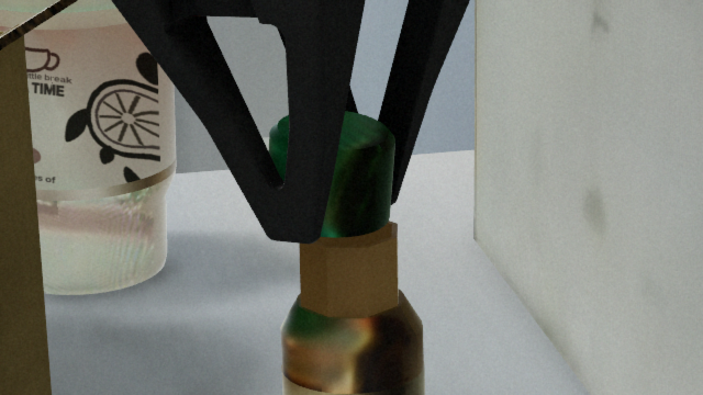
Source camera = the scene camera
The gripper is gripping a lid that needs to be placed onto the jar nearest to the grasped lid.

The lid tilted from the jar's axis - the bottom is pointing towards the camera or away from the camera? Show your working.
Bottom at (327, 212)
10 mm back along its center line: (330, 176)
If it were straight, that would be at (326, 175)
The difference has a component of 0.9 px towards the camera
At about 1.23 px/mm, that's 0.9 / 1.23 = 0.7 mm
Its top leans asin(0.7 / 10) = 4° that way, so its bottom points away from the camera
Answer: away
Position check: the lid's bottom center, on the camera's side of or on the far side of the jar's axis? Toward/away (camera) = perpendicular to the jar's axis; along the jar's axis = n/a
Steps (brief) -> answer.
Bottom at (327, 212), jar at (348, 230)
Gap along the axis ≈ 6.1 mm
Pushed straight on, it lands at (328, 234)
Its miss has a component of 4.1 px towards the camera
Scale that way ≈ 1.31 px/mm
Offset = 4.1 / 1.31 = 3.1 mm
Answer: camera's side
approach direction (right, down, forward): [0.03, 0.95, 0.32]
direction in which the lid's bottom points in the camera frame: [-0.08, 0.92, 0.39]
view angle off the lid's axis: 67°
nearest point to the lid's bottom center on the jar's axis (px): (347, 207)
